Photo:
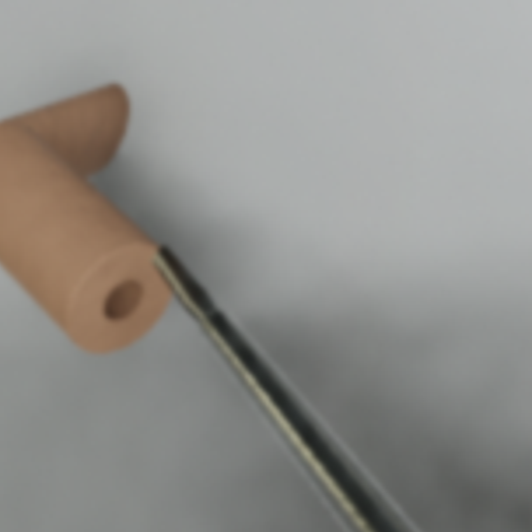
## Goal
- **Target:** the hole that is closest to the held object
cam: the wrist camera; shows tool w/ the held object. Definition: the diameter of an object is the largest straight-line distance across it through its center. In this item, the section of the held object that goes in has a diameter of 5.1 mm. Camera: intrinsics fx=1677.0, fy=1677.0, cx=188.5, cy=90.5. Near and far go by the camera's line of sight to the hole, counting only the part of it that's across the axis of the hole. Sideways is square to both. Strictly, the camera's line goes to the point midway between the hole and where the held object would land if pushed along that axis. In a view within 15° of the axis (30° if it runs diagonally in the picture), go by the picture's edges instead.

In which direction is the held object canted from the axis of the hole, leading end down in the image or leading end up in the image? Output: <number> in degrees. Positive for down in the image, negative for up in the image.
-7
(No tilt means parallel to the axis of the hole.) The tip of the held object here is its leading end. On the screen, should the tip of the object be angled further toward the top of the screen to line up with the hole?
No
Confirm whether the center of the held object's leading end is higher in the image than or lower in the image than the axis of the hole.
higher
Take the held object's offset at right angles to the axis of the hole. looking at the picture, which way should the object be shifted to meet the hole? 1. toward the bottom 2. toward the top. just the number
1
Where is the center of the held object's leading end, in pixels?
[157, 252]
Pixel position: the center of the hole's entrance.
[123, 300]
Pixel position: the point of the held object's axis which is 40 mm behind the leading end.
[337, 475]
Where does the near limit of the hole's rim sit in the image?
[112, 289]
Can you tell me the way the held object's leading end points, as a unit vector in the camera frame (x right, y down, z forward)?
[-0.52, -0.56, 0.65]
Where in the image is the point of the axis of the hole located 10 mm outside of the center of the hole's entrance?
[166, 343]
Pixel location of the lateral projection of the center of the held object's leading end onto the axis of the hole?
[133, 310]
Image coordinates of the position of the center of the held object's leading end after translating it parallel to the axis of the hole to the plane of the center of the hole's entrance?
[147, 242]
